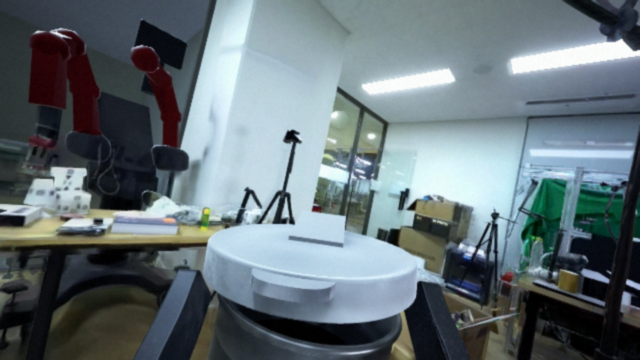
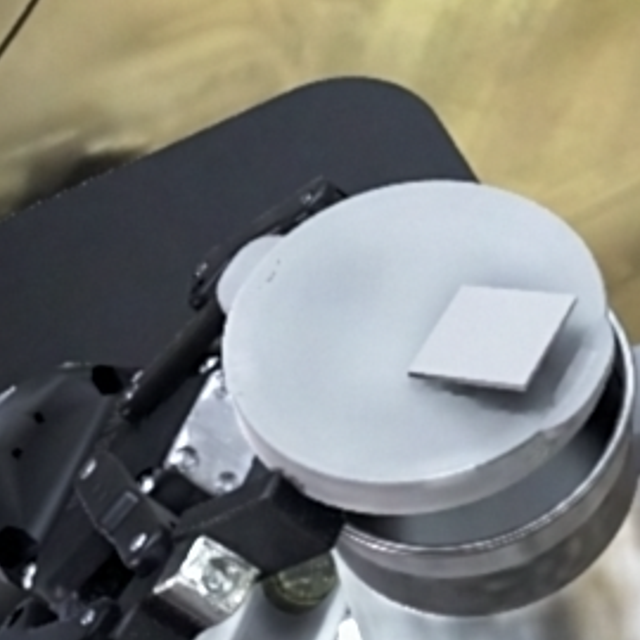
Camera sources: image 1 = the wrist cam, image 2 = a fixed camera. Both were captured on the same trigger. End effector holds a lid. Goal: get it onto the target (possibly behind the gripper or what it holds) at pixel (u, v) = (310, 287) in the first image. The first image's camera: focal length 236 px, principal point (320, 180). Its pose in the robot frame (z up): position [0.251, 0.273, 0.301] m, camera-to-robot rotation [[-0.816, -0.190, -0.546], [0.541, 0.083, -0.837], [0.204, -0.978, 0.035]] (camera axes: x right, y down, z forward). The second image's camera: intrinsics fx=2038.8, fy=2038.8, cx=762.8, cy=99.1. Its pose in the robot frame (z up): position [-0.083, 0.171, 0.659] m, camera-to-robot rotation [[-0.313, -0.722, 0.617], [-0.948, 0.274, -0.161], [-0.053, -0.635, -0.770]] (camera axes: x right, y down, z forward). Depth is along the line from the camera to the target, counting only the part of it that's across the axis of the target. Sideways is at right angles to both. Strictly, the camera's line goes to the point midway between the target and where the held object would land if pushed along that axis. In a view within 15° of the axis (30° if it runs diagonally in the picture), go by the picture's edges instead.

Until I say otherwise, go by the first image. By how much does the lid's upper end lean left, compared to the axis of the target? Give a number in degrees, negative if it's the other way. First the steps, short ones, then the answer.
Bottom at (311, 270)
20 mm back along its center line: (316, 225)
If it were straight, that would be at (320, 225)
The difference has a component of 3.9 px left
At about 2.23 px/mm, that's 3.9 / 2.23 = 1.7 mm
Its upper end leans asin(1.7 / 20) = 5° that way, so its bottom points right
Answer: 5

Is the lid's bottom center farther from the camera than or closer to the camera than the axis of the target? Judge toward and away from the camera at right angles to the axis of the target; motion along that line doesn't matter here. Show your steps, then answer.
The first image: bottom at (311, 270), target at (310, 287)
The second image: bottom at (423, 355), target at (457, 391)
Let g be the gap along the axis, d the offset away from the first image's camera, and s the offset to the right in the first image
s ≈ -1.5 mm
In the first image it looks 6.8 mm out along the axis: 0.93 g + 0.38 d = 6.8
In the second image it looks -4.7 mm across the axis (right is positive): 0.79 d - 0.62 s = -4.7
Solving: g = 10.2 mm, d = -7.1 mm
Answer: closer

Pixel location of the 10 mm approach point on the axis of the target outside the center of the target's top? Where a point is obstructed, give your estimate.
(315, 266)

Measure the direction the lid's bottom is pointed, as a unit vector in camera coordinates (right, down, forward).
[-0.12, 0.99, -0.04]

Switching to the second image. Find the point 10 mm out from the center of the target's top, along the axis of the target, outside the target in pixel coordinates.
(449, 369)

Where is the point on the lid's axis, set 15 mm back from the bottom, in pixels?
(414, 314)

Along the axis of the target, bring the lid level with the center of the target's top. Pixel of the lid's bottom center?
(431, 379)

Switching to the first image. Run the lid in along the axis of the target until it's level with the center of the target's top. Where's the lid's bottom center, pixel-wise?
(306, 293)
